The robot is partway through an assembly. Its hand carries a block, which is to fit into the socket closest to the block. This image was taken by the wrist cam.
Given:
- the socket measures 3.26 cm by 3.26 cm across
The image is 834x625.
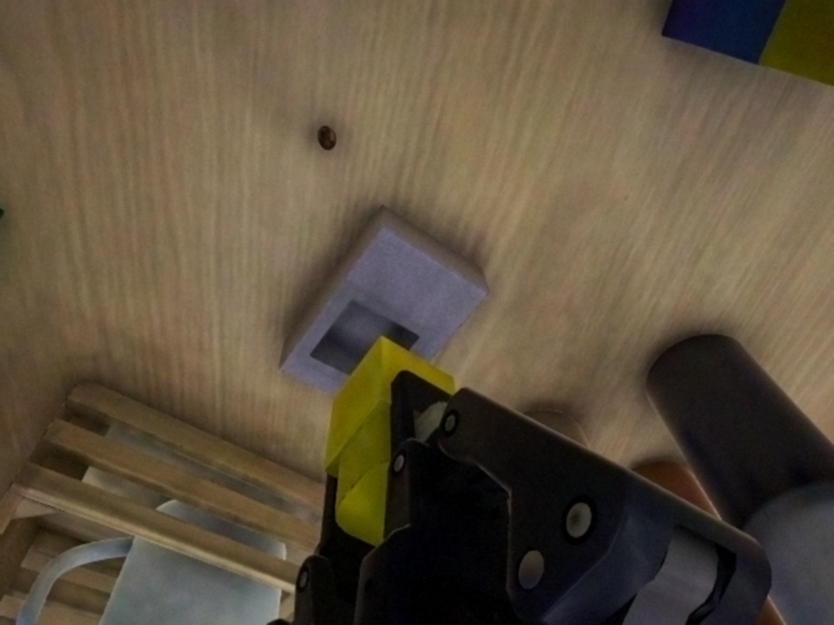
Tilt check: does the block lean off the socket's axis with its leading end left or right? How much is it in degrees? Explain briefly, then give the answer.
Leading end at x=393, y=389
10 mm back along its center line: x=393, y=405
If it were straight, that would be at x=394, y=408
The difference has a component of 0.3 px left
At about 2.97 px/mm, that's 0.3 / 2.97 = 0.1 mm
Its rear end leans asin(0.1 / 10) = 1° that way, so its leading end points right
Answer: Right, 1 deg
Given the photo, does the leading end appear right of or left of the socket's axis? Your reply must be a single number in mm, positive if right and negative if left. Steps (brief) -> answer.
Leading end at x=393, y=389, socket at x=364, y=346
Gap along the axis ≈ 32.7 mm
Pushed straight in, it lands at x=391, y=336
Its miss has a component of 26.6 px right
Scale that way ≈ 2.49 px/mm
Offset = 26.6 / 2.49 = 10.7 mm
Answer: 10.7
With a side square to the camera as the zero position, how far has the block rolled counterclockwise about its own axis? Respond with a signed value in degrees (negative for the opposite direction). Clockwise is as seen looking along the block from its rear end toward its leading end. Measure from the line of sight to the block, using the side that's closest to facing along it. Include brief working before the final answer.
Across its leading end, its midline runs from x=356, y=368 to x=428, y=408
Square to the camera, that would run from x=349, y=390 to x=437, y=387
So it's rolled about 36° clockwise
Answer: -36
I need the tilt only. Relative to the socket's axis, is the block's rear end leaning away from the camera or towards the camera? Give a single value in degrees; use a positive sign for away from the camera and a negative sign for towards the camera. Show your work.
If it were straight, the block would be seen about 40° from end-on
It's seen about 33° from end-on
Its rear end leans 40 - 33 = 7° towards the camera, so its leading end points away from the camera
Answer: -7
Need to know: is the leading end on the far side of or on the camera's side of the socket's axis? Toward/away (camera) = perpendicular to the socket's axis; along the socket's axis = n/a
Camera's side
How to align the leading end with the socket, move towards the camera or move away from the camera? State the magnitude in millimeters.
Away, 4.6 mm
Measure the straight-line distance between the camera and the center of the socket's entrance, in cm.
23.1 cm
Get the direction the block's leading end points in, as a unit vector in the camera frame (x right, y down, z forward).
[-0.06, -0.43, 0.90]
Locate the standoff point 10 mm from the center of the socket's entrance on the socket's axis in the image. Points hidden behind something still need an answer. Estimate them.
x=364, y=361
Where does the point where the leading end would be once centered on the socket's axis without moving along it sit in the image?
x=363, y=399
